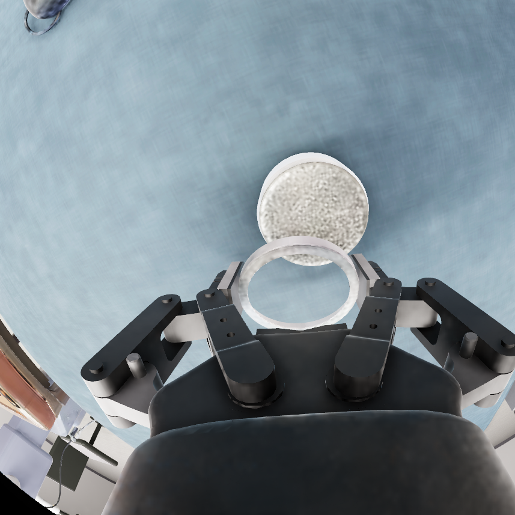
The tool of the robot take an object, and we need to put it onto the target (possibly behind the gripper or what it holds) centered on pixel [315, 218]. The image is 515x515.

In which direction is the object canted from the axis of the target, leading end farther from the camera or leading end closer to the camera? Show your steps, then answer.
If it were straight, the object would be seen about 36° from end-on
It's seen about 41° from end-on
Its tail end leans 41 - 36 = 5° farther from the camera, so its leading end points closer to the camera
Answer: Closer
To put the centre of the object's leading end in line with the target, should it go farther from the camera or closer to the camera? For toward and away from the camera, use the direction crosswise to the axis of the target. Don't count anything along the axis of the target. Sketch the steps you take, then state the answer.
Leading end at [298, 286], target at [315, 218]
Gap along the axis ≈ 6.6 mm
Pushed straight on, it lands at [297, 279]
Its miss has a component of 56.5 px farther from the camera
Scale that way ≈ 1.68 px/mm
Offset = 56.5 / 1.68 = 33.6 mm
Answer: Closer
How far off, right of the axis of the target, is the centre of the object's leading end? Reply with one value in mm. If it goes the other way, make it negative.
-14.5
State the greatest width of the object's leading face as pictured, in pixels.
117 px
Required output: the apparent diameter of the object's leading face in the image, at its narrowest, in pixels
88 px
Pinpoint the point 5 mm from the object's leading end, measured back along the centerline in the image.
[298, 292]
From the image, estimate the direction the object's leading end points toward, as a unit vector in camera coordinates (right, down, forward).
[0.02, -0.41, 0.91]
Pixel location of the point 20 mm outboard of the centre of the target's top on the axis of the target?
[320, 235]
